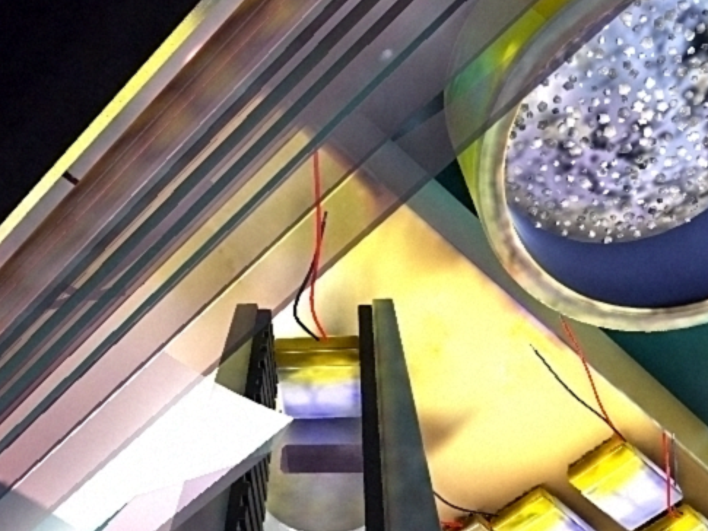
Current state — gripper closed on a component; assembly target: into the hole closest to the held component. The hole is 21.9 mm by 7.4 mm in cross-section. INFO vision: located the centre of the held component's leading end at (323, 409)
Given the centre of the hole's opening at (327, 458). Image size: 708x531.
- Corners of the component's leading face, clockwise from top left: (283, 400), (363, 397), (364, 418), (282, 420)
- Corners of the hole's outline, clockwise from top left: (282, 444), (373, 443), (374, 472), (279, 473)
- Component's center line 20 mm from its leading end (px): (318, 365)
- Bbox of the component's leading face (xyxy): [282, 397, 364, 420]
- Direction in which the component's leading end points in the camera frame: [0.02, 0.72, 0.69]
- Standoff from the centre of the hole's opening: 2 mm
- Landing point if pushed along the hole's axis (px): (323, 413)
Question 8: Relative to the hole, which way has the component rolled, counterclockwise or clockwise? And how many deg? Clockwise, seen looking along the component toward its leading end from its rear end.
1 deg counterclockwise
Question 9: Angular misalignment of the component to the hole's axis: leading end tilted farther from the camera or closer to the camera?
Farther
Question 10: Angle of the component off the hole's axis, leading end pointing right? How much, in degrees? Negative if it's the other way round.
1
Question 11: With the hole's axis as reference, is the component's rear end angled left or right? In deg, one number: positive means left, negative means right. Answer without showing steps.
1
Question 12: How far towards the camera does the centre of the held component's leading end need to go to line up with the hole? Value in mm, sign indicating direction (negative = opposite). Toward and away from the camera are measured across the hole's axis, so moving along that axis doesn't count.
12
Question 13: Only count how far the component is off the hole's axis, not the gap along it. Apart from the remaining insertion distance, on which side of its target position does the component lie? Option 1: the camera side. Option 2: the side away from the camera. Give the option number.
2
